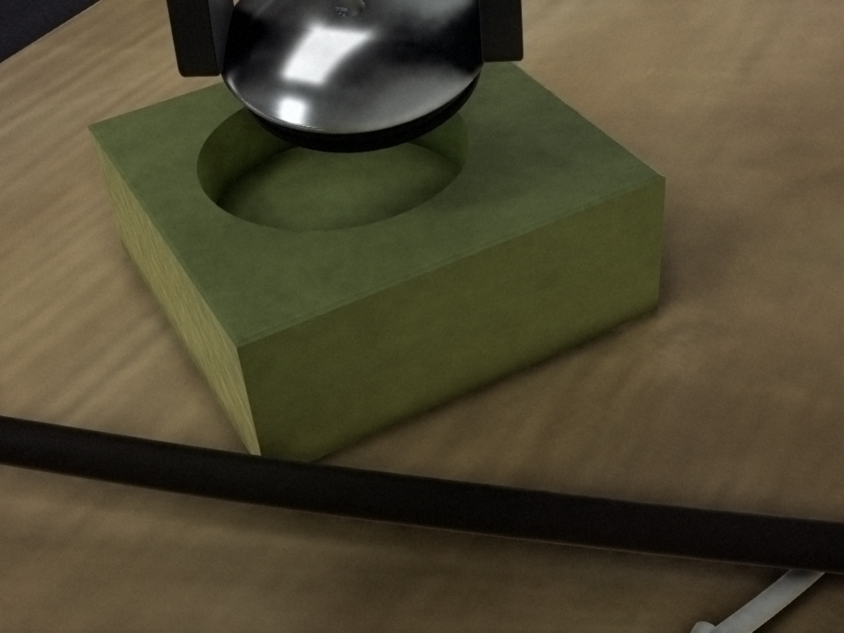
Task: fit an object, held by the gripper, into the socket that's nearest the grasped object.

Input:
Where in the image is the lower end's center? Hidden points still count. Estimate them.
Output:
(359, 66)
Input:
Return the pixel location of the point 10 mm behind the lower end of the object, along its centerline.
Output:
(353, 24)
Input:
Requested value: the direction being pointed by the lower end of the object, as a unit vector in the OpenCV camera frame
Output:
[0.08, 0.61, 0.79]
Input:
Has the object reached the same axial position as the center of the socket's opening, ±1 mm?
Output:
No
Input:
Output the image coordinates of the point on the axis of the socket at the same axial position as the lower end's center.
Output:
(320, 58)
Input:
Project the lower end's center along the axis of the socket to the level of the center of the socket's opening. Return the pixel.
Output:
(370, 158)
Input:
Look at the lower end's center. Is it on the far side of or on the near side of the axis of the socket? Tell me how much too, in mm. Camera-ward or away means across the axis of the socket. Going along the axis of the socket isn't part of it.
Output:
Near side, 5 mm
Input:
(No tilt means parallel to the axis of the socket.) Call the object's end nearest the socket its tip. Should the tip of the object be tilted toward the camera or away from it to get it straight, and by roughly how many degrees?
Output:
Toward the camera, 12°
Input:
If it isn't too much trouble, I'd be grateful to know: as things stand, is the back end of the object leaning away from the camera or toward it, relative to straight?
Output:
Toward
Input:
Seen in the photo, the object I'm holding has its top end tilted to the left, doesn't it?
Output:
Yes
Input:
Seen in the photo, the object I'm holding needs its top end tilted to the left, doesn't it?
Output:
No
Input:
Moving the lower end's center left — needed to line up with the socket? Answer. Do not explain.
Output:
Yes
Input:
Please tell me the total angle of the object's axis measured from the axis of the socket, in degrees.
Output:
12 degrees
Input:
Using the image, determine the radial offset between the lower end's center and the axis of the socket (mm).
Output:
9 mm
